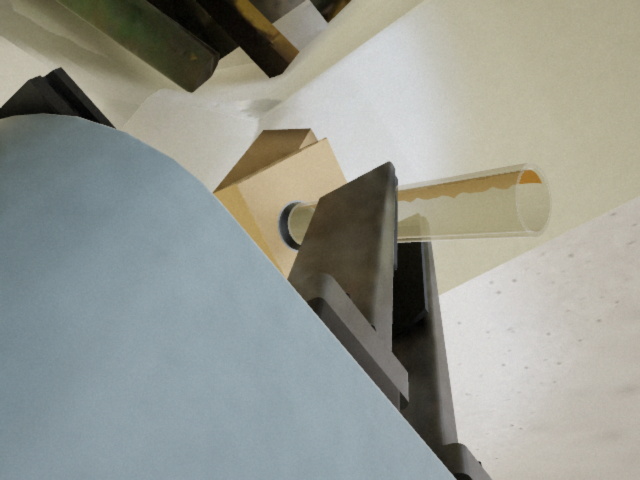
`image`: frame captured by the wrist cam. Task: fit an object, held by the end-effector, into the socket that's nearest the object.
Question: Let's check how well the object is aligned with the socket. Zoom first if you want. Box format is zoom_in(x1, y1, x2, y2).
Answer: zoom_in(240, 100, 440, 300)
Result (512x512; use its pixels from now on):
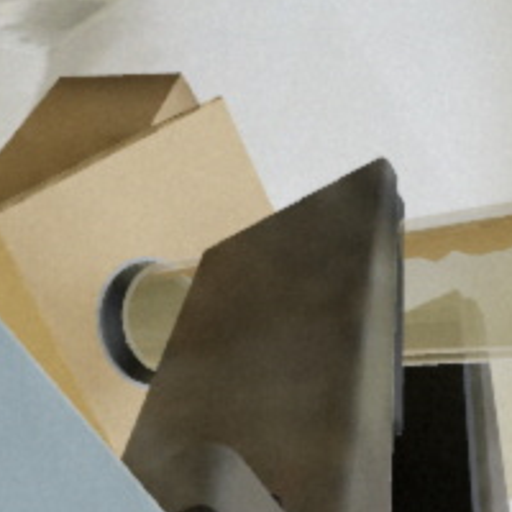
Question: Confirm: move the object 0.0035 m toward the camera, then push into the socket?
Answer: No. That move goes the wrong way. Tilt the object's tail end 4° up in the image, pivoting on its leading end. Move the object 0.0035 m away from the camera. Then slide it straight in.
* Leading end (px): (168, 318)
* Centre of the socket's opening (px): (153, 323)
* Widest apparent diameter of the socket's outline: 125 px
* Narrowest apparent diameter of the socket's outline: 102 px
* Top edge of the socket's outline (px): (140, 261)
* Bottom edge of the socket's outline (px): (167, 384)
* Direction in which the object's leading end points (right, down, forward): [-0.61, 0.04, 0.79]
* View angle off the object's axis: 36°
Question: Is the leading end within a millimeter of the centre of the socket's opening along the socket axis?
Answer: No
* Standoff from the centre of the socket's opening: 0.0094 m
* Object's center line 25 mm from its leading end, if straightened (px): (264, 297)
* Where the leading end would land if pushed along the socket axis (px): (137, 324)
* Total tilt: 4°
